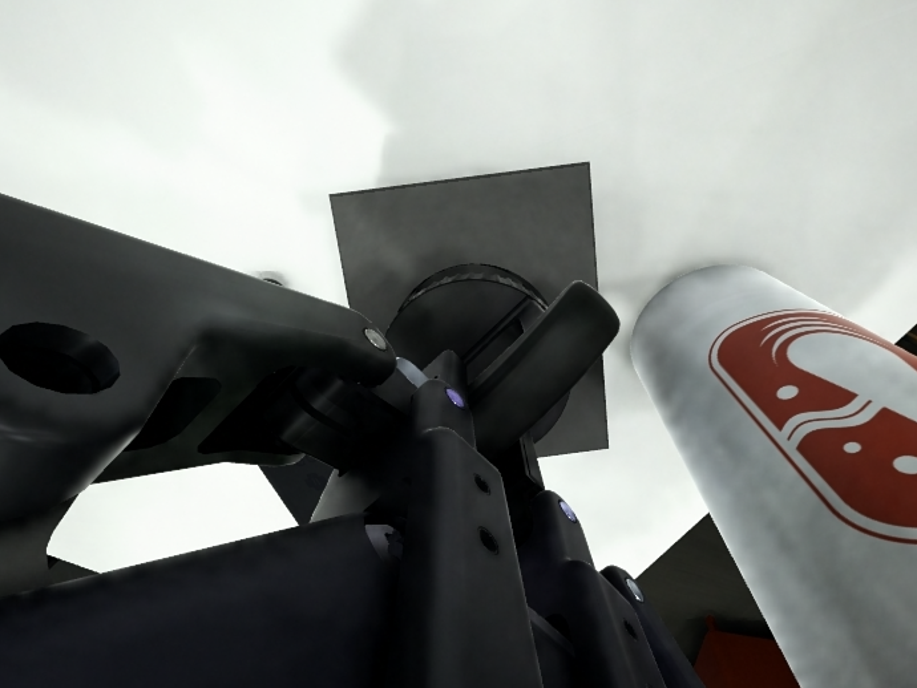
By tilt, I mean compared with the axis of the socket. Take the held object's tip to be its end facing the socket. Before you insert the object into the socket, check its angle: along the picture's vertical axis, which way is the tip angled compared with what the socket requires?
Up
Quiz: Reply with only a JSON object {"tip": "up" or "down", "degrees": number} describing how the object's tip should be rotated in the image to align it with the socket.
{"tip": "down", "degrees": 7}
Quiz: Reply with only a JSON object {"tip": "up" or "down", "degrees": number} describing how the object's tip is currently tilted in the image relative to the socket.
{"tip": "up", "degrees": 7}
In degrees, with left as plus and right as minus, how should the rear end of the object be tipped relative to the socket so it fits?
-5°
